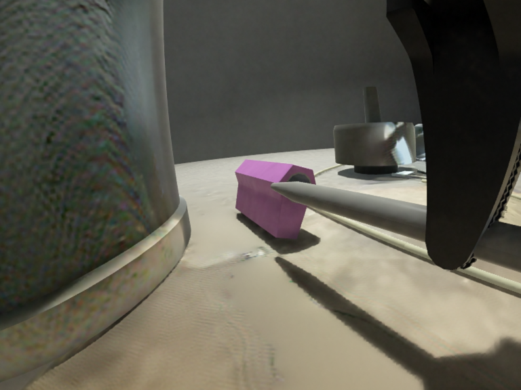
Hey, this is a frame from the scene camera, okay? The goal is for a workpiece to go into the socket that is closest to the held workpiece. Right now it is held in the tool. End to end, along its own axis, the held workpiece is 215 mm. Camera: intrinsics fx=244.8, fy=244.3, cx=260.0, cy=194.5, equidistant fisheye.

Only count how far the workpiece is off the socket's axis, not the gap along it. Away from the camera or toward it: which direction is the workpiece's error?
Toward the camera.

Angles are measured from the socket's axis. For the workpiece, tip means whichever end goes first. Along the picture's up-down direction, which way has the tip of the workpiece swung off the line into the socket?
Downward

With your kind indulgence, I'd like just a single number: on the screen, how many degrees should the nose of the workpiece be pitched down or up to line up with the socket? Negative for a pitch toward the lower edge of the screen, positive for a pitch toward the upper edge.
+1.9°
